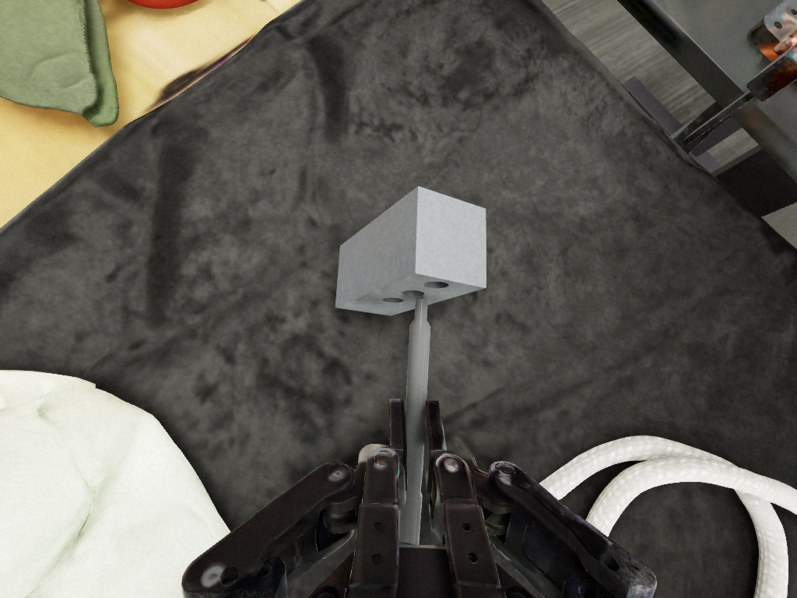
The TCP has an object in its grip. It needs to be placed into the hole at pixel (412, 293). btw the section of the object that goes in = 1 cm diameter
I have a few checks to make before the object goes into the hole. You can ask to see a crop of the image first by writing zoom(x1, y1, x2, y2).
zoom(360, 260, 460, 360)
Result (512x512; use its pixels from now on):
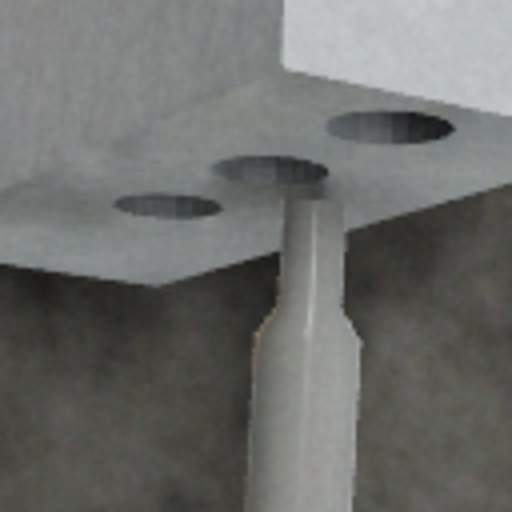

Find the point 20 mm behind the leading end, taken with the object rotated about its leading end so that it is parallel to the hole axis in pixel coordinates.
[309, 410]

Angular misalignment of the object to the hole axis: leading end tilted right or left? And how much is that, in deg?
right, 1 deg

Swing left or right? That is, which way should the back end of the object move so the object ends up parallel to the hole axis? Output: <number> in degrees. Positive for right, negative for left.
+1

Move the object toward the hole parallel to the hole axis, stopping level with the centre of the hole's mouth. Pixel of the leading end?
[315, 186]

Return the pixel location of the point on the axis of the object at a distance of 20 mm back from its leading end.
[303, 411]

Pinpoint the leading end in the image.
[315, 199]

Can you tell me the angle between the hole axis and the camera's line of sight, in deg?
76 deg

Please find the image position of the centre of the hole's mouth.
[269, 170]

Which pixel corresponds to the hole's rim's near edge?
[268, 155]

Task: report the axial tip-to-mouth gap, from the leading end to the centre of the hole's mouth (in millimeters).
1 mm

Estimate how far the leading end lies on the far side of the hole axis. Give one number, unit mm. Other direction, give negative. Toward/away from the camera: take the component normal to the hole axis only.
+6

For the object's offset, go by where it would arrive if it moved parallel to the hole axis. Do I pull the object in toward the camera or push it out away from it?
Pull it in toward the camera, 6 mm.

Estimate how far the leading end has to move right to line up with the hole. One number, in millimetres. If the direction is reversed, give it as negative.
-4

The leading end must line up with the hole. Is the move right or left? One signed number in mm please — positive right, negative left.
-4

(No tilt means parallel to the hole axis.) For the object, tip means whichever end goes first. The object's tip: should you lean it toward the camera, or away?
away

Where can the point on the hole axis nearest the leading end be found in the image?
[268, 184]
